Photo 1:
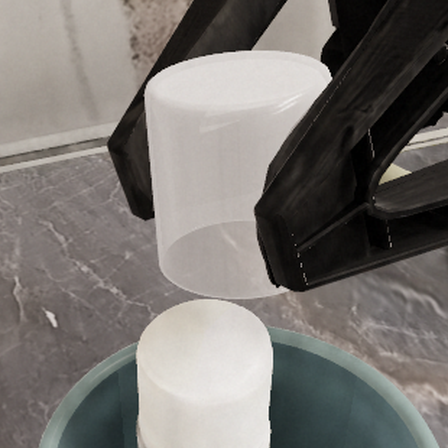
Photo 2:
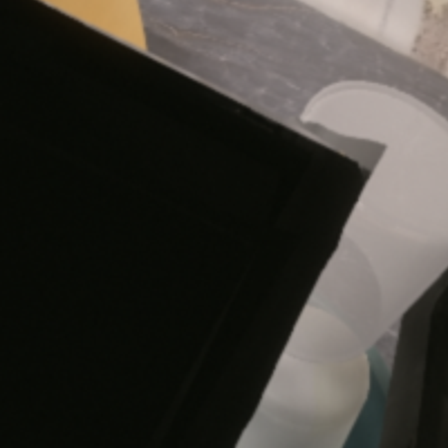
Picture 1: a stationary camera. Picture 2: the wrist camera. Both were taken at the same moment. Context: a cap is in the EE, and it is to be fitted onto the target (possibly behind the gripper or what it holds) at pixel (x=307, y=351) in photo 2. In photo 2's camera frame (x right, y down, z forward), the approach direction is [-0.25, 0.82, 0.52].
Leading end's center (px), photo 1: (242, 256)
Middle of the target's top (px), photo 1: (211, 329)
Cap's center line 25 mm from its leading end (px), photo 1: (236, 96)
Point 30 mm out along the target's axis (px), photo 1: (213, 183)
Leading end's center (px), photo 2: (307, 278)
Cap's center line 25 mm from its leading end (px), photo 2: (392, 166)
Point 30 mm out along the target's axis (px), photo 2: (362, 214)
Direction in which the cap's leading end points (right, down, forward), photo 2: [-0.41, 0.69, 0.59]
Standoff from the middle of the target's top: 18 mm
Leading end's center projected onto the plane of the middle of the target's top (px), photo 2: (279, 354)
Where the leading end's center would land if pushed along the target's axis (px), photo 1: (239, 337)

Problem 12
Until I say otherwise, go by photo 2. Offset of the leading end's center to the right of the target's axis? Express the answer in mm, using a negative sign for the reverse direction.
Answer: -4

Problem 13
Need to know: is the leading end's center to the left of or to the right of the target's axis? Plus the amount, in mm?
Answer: Left, 4 mm

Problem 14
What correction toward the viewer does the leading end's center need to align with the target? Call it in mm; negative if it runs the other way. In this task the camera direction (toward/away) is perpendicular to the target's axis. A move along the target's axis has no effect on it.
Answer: -3

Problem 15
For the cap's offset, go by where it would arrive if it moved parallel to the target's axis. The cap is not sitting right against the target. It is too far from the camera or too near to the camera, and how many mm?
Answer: Too near to the camera, by 3 mm.

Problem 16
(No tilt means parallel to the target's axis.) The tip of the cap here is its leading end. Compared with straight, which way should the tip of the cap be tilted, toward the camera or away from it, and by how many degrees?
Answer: Toward the camera, 4.1°

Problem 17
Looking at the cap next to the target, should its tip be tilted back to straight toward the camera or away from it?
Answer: Its tip should be tilted back toward the camera.

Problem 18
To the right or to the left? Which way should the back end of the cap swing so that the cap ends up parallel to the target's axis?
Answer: Left

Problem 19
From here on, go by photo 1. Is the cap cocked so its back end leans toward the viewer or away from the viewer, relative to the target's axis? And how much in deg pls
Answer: Away, 11.7°
